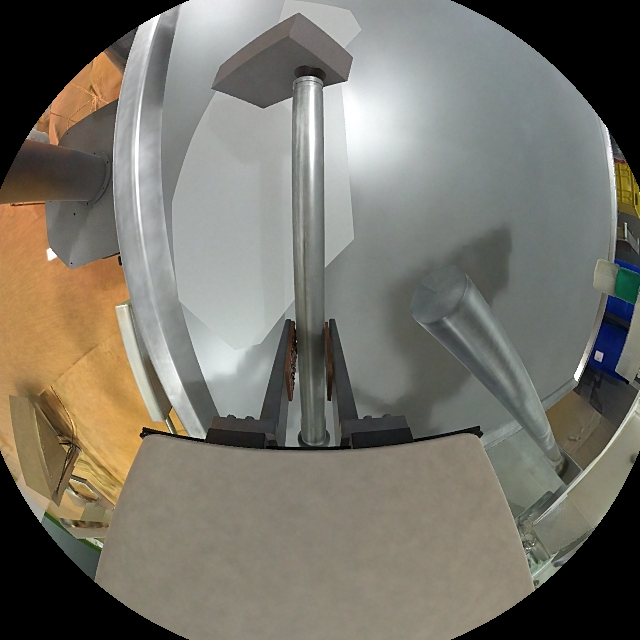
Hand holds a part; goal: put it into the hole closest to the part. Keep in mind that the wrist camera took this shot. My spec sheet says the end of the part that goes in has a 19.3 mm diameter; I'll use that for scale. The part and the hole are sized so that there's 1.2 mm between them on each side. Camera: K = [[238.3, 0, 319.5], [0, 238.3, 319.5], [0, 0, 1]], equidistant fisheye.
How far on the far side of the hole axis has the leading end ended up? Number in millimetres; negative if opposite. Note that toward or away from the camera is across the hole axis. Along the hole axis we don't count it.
-1.6
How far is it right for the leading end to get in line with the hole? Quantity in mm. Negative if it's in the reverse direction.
-0.4
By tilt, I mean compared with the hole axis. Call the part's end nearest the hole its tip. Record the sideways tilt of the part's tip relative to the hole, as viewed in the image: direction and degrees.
Left, 11°
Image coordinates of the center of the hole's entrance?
(310, 74)
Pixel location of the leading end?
(308, 82)
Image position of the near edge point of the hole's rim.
(312, 65)
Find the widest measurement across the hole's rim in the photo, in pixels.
33 px
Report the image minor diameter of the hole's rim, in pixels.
17 px
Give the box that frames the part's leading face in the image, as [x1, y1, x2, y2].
[292, 75, 323, 90]
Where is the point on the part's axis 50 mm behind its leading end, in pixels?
(307, 145)
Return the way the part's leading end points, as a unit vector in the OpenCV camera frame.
[-0.01, -0.93, -0.36]
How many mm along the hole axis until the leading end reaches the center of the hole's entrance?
9.5 mm
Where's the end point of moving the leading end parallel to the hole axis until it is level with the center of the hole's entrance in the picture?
(310, 73)
